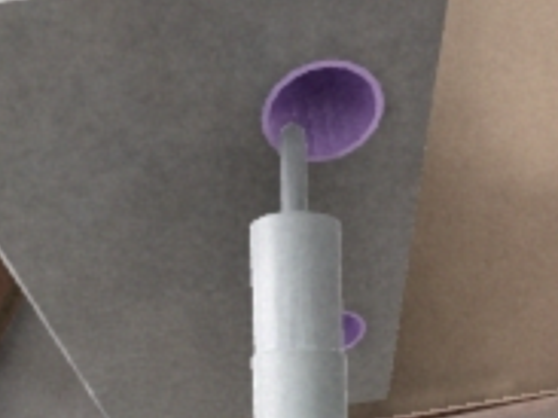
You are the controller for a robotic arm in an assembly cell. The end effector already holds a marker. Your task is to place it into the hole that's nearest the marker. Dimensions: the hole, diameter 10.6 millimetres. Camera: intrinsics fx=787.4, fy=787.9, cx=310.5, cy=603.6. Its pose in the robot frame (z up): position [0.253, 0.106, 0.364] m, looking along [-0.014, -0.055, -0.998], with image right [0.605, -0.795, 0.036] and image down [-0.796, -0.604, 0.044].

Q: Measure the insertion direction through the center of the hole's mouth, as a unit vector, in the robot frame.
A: [0.68, 0.69, -0.25]

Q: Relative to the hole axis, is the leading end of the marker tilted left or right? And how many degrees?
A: right, 9°

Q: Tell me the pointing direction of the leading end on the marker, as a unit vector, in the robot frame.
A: [0.77, 0.63, 0.11]

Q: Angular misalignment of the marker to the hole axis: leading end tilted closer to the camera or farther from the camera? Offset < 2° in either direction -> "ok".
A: closer

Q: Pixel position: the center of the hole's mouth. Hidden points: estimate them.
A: [322, 114]

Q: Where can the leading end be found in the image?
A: [292, 123]

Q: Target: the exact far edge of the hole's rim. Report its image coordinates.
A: [328, 155]

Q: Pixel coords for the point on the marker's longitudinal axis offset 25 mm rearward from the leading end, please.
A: [300, 387]

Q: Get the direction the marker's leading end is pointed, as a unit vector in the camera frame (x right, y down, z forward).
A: [-0.03, -0.99, -0.15]

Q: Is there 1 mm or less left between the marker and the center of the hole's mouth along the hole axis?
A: yes

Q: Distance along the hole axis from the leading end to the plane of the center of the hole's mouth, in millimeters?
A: 0.2 mm

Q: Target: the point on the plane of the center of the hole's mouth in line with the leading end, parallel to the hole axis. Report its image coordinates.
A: [292, 122]

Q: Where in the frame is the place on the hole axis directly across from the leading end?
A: [322, 116]
